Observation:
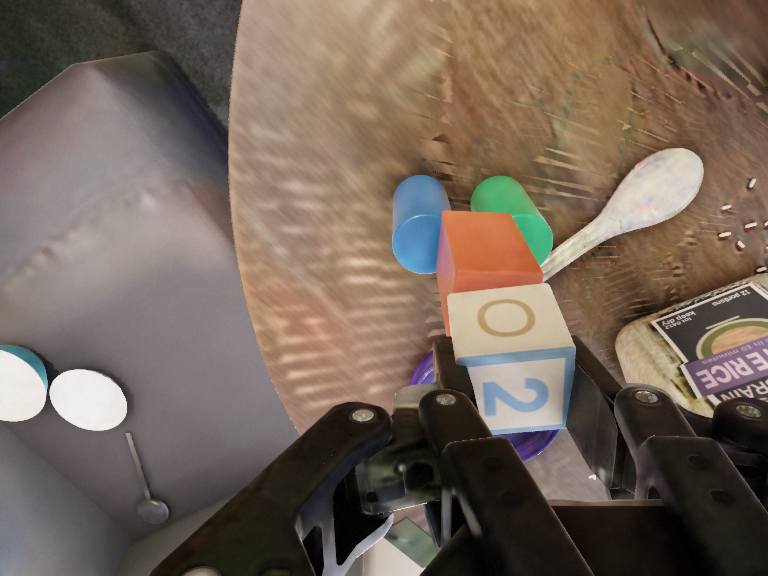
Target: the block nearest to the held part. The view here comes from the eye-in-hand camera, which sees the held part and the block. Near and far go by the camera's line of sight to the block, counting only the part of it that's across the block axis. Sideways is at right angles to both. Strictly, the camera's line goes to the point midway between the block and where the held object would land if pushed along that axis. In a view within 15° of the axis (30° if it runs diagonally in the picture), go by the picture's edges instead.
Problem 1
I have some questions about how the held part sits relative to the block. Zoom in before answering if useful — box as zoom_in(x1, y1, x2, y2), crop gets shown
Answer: zoom_in(350, 170, 610, 430)
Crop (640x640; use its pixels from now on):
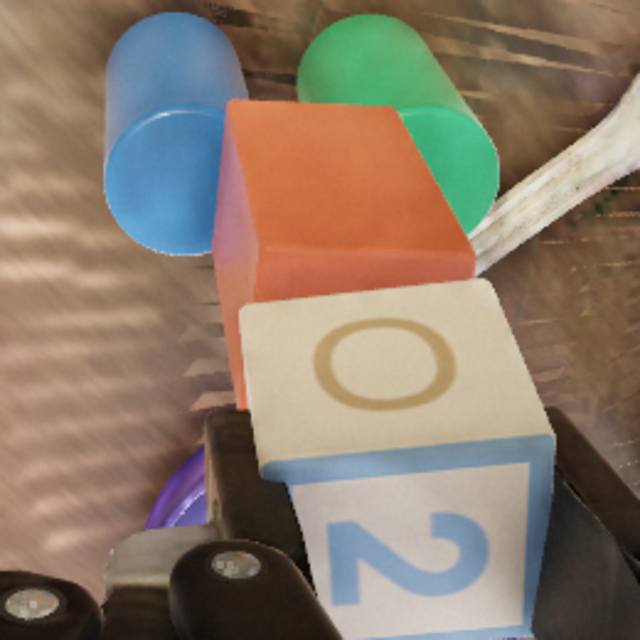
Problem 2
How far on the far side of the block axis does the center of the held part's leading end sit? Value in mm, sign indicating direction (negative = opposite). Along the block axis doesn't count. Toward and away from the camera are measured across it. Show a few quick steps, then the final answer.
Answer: Leading end at (366, 385), block at (355, 345)
Gap along the axis ≈ 14.9 mm
Pushed straight on, it lands at (348, 328)
Its miss has a component of 18.2 px to the near side
Scale that way ≈ 6.26 px/mm
Offset = 18.2 / 6.26 = 2.9 mm
Final answer: -2.9
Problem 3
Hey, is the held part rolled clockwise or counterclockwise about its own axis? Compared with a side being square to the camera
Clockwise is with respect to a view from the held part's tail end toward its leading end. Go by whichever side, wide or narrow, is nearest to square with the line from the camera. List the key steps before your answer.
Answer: Across its leading end, its midline runs from (246, 397) to (488, 372)
Square to the camera, that would run from (249, 412) to (486, 357)
So it's rolled about 9° clockwise
Final answer: clockwise
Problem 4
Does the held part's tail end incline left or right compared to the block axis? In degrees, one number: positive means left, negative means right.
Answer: 2
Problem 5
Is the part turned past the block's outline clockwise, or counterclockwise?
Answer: counterclockwise
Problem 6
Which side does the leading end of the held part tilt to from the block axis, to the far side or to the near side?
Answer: near side
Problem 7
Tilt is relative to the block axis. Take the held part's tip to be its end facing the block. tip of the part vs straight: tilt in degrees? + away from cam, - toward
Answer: -6°
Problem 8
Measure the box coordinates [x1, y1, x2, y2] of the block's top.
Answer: [237, 242, 482, 441]
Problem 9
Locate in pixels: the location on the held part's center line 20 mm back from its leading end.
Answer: (393, 491)
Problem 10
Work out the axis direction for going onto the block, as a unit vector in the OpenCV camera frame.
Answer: [0.02, -0.46, 0.89]
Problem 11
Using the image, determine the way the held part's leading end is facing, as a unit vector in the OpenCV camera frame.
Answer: [0.02, -0.56, 0.83]
